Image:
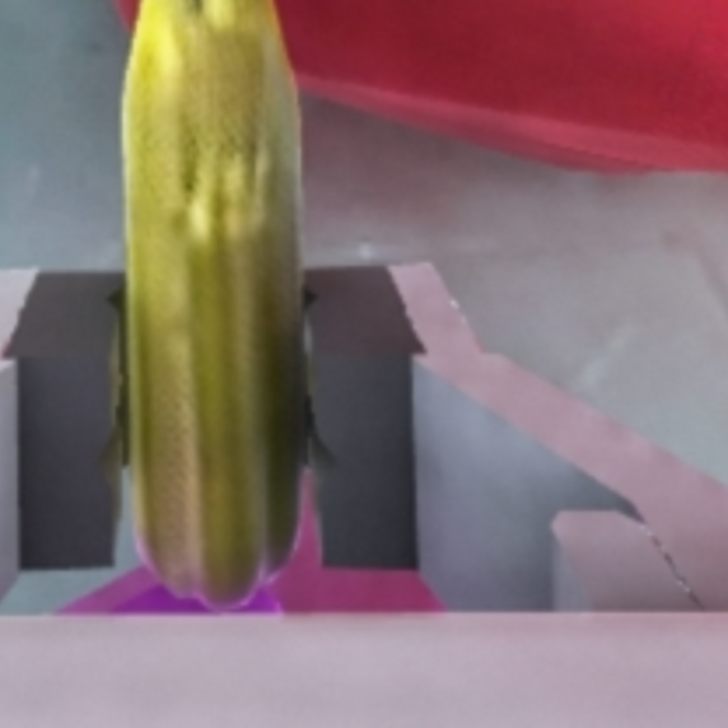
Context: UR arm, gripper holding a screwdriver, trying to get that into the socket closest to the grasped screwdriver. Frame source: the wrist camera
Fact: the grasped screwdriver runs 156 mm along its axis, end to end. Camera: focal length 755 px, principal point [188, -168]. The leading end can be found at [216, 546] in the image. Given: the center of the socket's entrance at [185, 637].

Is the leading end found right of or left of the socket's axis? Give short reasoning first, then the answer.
Leading end at [216, 546], socket at [185, 637]
Gap along the axis ≈ 9.8 mm
Pushed straight in, it lands at [229, 672]
Its miss has a component of 40.7 px right
Scale that way ≈ 9.83 px/mm
Offset = 40.7 / 9.83 = 4.1 mm
=> right

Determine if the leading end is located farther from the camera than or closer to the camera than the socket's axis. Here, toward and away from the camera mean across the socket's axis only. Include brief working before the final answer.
Leading end at [216, 546], socket at [185, 637]
Gap along the axis ≈ 9.8 mm
Pushed straight in, it lands at [229, 672]
Its miss has a component of 42.6 px closer to the camera
Scale that way ≈ 6.42 px/mm
Offset = 42.6 / 6.42 = 6.6 mm
=> closer

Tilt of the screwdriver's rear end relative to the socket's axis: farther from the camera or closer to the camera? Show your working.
If it were straight, the screwdriver would be seen about 67° from end-on
It's seen about 46° from end-on
Its rear end leans 67 - 46 = 21° closer to the camera, so its leading end points farther from the camera
=> closer

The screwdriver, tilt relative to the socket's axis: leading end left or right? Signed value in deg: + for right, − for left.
-4

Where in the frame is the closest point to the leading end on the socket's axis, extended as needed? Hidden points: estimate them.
[175, 521]
